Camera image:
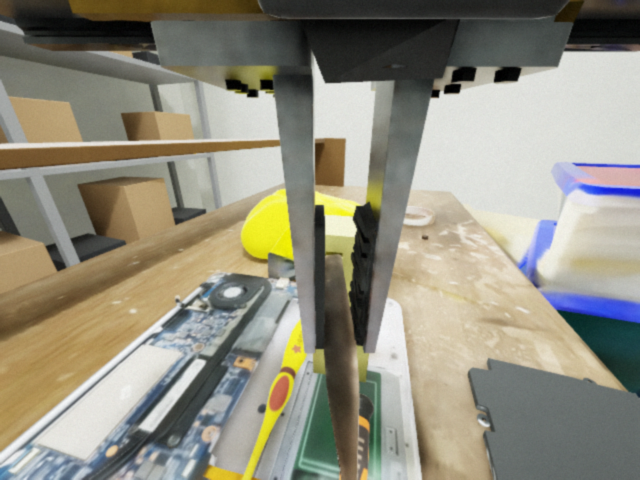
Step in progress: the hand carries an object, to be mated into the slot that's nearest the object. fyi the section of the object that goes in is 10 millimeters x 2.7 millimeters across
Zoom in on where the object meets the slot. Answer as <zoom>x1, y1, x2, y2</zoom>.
<zoom>280, 220, 380, 320</zoom>
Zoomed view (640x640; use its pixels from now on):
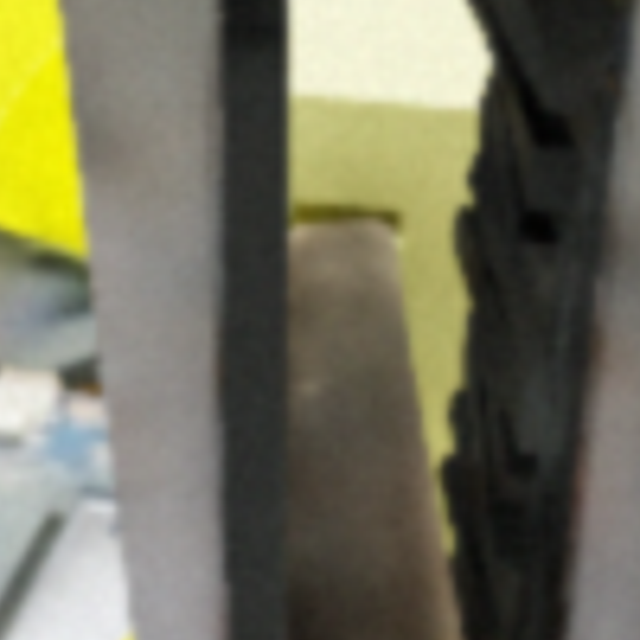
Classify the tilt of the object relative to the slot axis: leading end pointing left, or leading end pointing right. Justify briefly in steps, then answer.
Leading end at (338, 231)
30 mm back along its center line: (353, 431)
If it were straight, that would be at (268, 410)
The difference has a component of 86.8 px right
At about 13.52 px/mm, that's 86.8 / 13.52 = 6.4 mm
Its back end leans asin(6.4 / 30) = 12° that way, so its leading end points left
So: Left
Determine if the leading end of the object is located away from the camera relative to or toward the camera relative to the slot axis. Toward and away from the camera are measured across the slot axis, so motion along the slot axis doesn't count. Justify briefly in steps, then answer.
Leading end at (338, 231), slot at (339, 225)
Gap along the axis ≈ 4.4 mm
Pushed straight in, it lands at (347, 211)
Its miss has a component of 16.3 px toward the camera
Scale that way ≈ 9.37 px/mm
Offset = 16.3 / 9.37 = 1.7 mm
So: Toward
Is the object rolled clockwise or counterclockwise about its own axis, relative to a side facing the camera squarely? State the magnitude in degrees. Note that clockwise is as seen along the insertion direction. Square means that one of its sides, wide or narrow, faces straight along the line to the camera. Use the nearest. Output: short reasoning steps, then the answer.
Across its leading end, its midline runs from (289, 235) to (388, 228)
Square to the camera, that would run from (289, 235) to (388, 228)
So it's rolled about 0°
So: 0 degrees
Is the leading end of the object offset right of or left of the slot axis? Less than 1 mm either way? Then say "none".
none
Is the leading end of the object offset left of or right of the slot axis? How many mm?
Right, 0.2 mm
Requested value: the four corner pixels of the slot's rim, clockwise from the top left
(280, 199), (400, 211), (399, 252), (279, 239)
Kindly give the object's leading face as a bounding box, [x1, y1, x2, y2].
[288, 217, 389, 245]
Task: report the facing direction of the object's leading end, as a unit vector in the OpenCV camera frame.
[0.01, -0.43, 0.90]
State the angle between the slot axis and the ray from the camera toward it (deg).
28 degrees
